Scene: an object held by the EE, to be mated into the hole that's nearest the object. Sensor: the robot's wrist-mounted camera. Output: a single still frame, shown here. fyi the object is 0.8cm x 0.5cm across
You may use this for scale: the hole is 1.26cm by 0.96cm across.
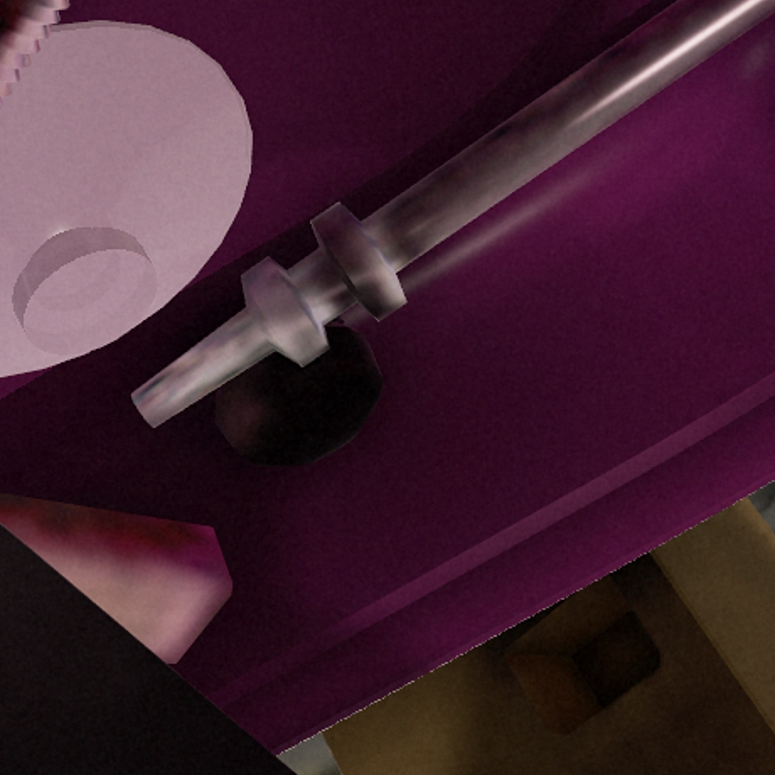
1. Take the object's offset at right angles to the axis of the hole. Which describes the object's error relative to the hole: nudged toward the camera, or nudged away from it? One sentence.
It's nudged toward the camera.
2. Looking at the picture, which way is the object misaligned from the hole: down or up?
Up
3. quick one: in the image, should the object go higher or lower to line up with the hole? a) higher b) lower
b
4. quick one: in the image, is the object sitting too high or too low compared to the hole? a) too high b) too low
a
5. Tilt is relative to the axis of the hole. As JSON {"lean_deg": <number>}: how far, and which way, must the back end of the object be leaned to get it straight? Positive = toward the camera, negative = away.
{"lean_deg": 14}
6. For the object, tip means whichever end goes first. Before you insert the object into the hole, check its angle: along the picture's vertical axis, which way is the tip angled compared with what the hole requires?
Down
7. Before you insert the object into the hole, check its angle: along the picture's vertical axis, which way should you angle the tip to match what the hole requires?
Up
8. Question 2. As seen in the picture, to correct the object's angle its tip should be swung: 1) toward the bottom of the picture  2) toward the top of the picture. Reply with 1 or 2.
2
